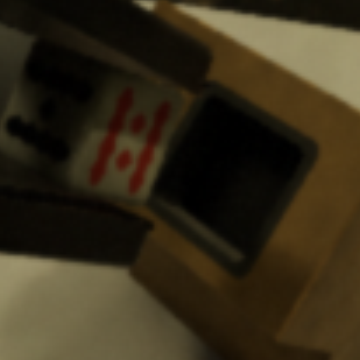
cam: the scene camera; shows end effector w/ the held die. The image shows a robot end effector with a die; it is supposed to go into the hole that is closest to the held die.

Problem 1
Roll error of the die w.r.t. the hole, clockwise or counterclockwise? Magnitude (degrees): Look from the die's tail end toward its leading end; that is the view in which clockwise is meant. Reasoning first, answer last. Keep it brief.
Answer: Across its leading end, its midline runs from (105, 188) to (148, 78)
Matched to the hole, that would run from (99, 184) to (154, 81)
So it's rolled about 9° counterclockwise
=> 9 degrees counterclockwise
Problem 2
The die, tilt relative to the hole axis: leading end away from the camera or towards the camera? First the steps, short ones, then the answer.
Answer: If it were straight, the die would be seen about 35° from end-on
It's seen about 41° from end-on
Its tail end leans 41 - 35 = 6° away from the camera, so its leading end points towards the camera
=> Towards
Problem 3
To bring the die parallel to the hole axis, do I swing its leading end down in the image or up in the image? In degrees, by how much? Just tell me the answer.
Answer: 4 degrees down
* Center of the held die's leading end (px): (127, 133)
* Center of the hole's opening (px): (224, 173)
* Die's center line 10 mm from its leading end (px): (78, 117)
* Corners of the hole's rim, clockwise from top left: (211, 91), (307, 151), (238, 265), (148, 193)
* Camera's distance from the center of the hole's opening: 14.8 cm
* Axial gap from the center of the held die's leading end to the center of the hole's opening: 25.9 mm
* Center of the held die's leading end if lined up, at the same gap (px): (137, 133)
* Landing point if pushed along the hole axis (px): (215, 173)
